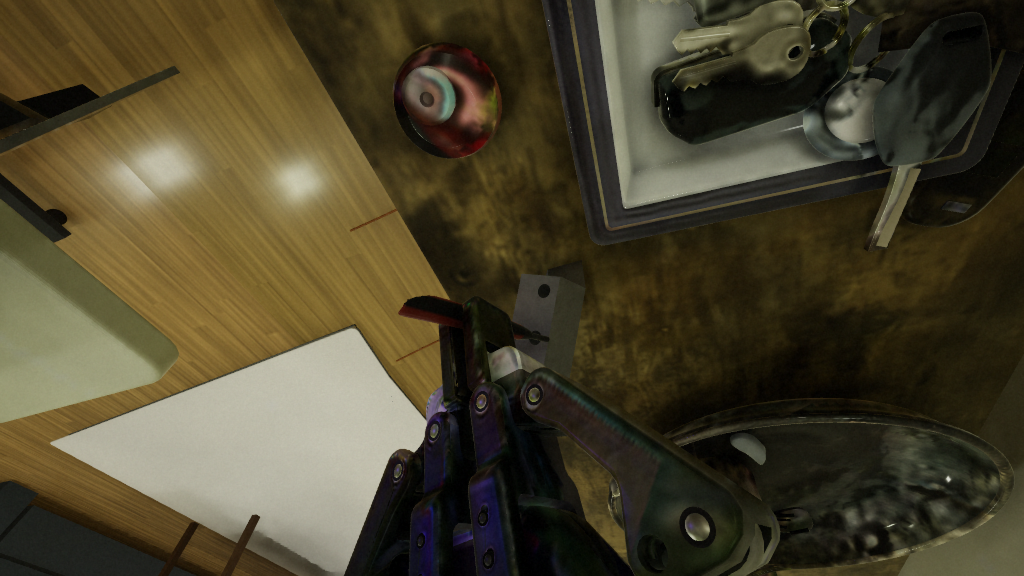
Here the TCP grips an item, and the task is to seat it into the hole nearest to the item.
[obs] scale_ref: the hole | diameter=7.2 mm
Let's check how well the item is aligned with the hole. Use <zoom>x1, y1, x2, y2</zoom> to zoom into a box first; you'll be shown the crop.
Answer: <zoom>480, 290, 580, 390</zoom>
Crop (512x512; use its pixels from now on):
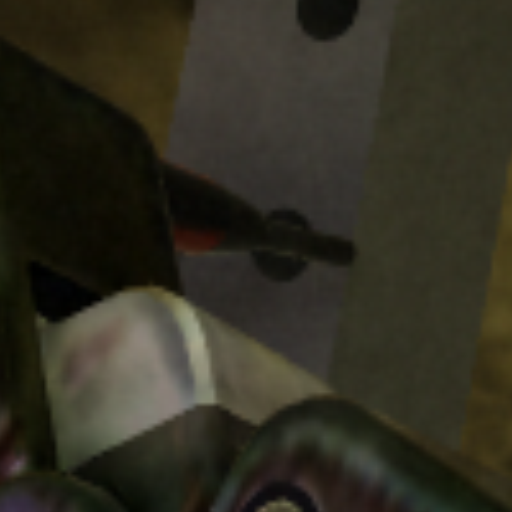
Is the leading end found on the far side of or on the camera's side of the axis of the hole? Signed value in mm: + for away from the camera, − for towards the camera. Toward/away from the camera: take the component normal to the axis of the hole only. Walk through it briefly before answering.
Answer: Leading end at (343, 252), hole at (282, 244)
Gap along the axis ≈ 0.0 mm
Pushed straight in, it lands at (343, 252)
Its miss has a component of 61.8 px towards the camera
Scale that way ≈ 8.81 px/mm
Offset = 61.8 / 8.81 = 7.0 mm
=> -7.0
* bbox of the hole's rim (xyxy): [251, 207, 314, 282]
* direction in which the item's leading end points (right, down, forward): [0.58, 0.22, 0.78]
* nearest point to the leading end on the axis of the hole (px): (282, 244)
